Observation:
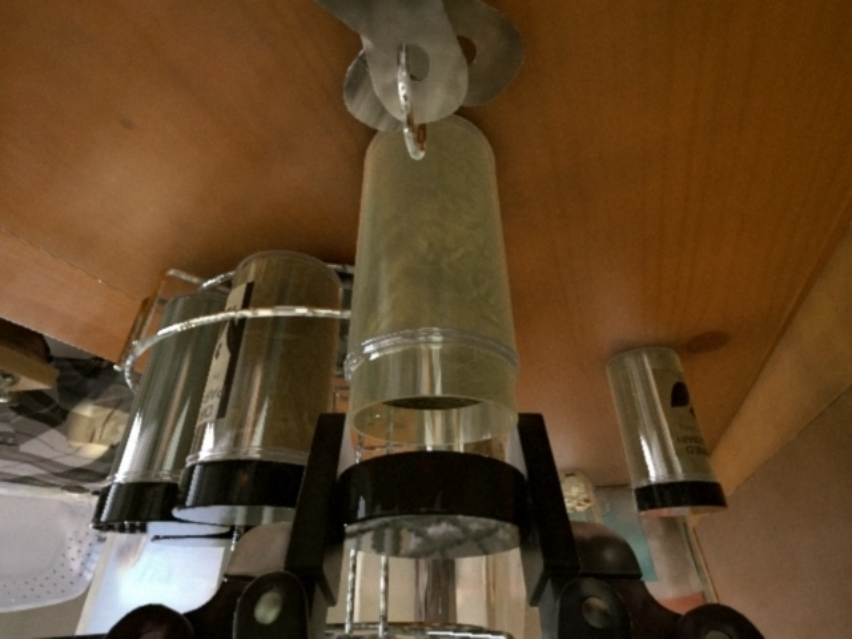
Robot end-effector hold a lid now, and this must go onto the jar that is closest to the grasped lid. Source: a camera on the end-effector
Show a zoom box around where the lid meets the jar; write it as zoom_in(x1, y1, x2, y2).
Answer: zoom_in(250, 270, 590, 610)
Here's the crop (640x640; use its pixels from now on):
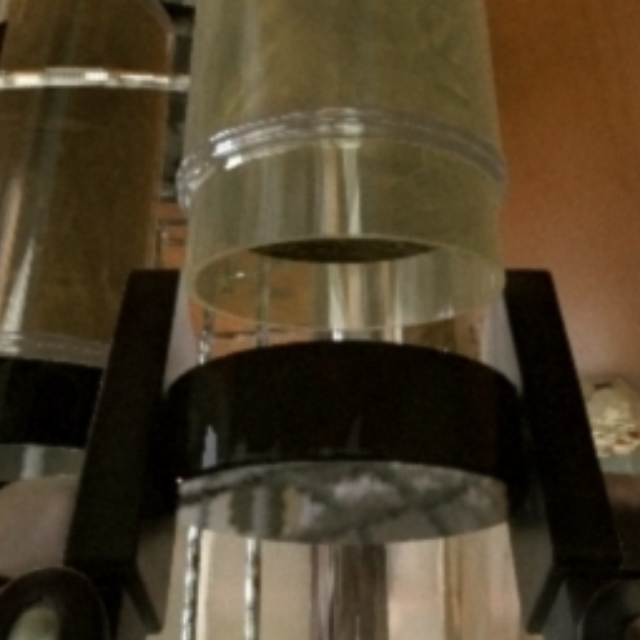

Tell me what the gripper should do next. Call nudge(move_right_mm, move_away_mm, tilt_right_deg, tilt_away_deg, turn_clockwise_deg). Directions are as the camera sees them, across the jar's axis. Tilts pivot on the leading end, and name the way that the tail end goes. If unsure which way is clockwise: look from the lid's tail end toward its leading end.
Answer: nudge(0.4, -9.7, 0, 8, 0)

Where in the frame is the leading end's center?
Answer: (342, 405)

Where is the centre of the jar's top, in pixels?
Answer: (343, 290)

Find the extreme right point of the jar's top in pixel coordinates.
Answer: (504, 288)

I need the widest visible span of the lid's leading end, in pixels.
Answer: 353

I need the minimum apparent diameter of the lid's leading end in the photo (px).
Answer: 116

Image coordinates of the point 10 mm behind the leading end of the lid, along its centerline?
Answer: (342, 489)

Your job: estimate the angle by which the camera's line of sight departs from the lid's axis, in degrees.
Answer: 72

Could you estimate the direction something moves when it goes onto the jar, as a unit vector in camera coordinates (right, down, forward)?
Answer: [-0.01, -0.87, 0.50]

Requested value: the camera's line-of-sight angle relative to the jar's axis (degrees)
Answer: 73

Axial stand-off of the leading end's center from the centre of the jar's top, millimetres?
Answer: 12.2 mm

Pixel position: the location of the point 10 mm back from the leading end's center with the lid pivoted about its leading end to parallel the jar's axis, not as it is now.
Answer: (343, 491)

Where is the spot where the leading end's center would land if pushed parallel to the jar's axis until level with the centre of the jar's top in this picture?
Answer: (341, 311)
